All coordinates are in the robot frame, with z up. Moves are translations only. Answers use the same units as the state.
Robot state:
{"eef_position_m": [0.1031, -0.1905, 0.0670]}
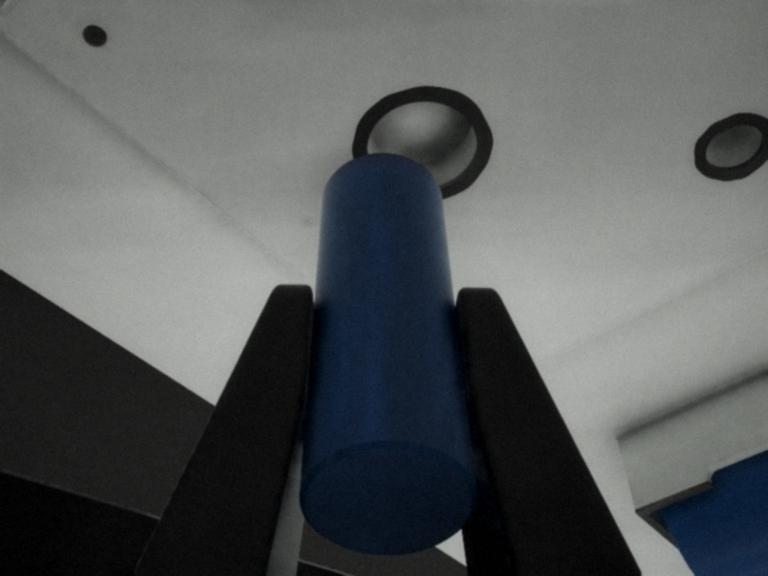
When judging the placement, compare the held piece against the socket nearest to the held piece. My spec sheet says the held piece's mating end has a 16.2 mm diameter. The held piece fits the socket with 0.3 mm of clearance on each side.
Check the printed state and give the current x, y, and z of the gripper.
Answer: [0.1031, -0.1905, 0.0670]
